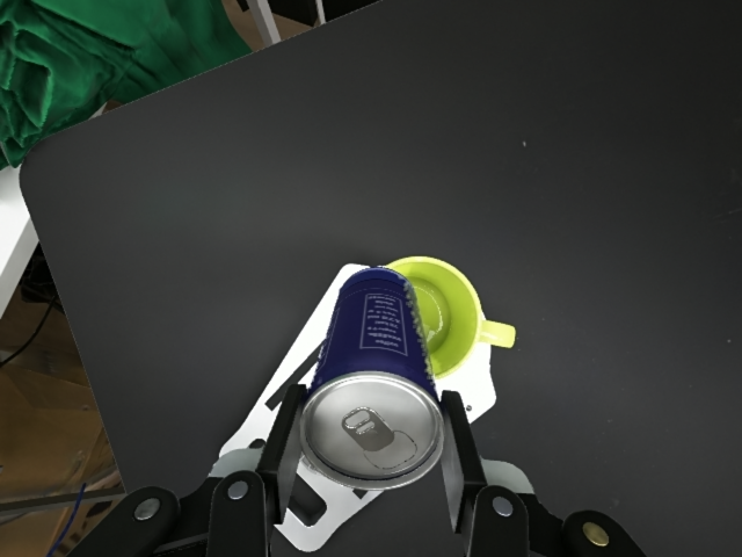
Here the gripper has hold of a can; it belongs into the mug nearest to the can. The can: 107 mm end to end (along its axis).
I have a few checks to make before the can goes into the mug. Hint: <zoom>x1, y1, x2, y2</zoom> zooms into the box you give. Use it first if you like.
<zoom>150, 50, 600, 500</zoom>
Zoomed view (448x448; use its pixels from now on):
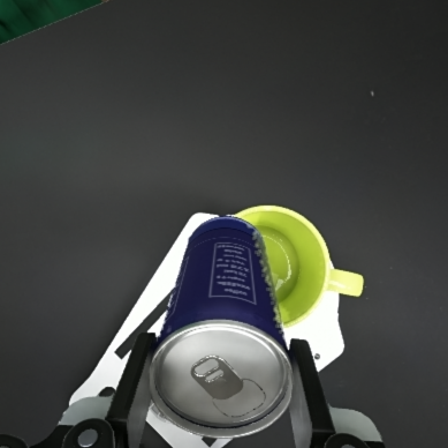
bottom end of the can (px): [225, 253]
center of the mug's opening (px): [268, 267]
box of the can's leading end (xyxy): [186, 215, 265, 287]
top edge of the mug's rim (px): [267, 209]
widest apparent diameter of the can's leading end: 79 px
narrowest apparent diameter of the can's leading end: 72 px
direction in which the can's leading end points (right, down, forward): [0.03, -0.36, 0.93]
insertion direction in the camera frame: [0.02, 0.11, 0.99]
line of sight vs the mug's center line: 7 deg

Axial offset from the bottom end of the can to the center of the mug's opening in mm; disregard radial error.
Can't tell exactly from nearly end-on: roughly 7 to 33 mm. A look from the side would help.
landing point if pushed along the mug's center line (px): [226, 254]

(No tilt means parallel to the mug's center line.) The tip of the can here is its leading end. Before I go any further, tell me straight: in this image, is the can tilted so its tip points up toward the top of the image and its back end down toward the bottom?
Yes

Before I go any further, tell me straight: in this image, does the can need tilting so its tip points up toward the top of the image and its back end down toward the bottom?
No

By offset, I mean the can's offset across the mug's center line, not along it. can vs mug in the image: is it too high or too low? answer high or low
high

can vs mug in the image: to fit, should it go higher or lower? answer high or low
low
